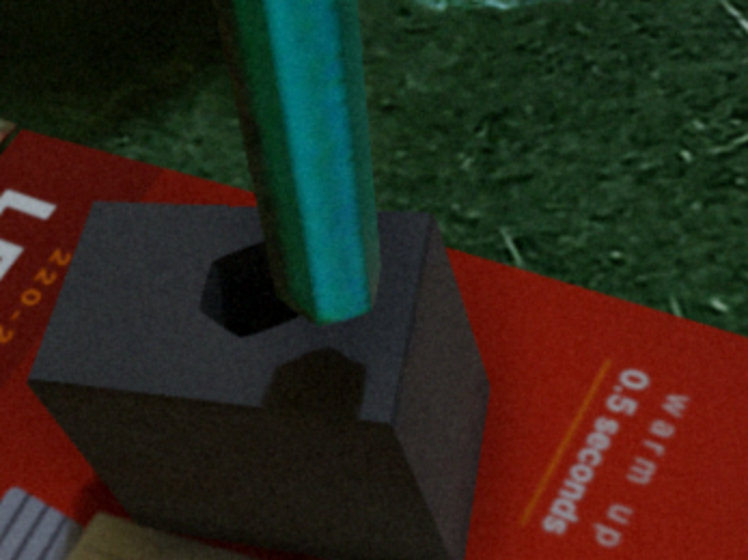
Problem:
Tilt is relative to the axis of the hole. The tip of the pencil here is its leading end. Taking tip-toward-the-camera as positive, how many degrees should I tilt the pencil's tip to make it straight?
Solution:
7 degrees

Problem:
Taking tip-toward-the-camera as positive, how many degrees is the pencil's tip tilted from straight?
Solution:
-7 degrees

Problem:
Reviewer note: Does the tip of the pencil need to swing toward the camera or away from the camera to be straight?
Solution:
The tip needs to swing 7° toward the camera.

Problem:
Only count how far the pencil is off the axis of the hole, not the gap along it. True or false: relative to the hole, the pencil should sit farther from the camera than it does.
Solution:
True

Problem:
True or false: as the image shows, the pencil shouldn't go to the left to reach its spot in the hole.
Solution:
False

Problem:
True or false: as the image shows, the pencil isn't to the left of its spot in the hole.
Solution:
True

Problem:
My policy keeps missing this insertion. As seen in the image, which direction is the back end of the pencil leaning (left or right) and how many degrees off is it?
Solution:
Right, 7 degrees
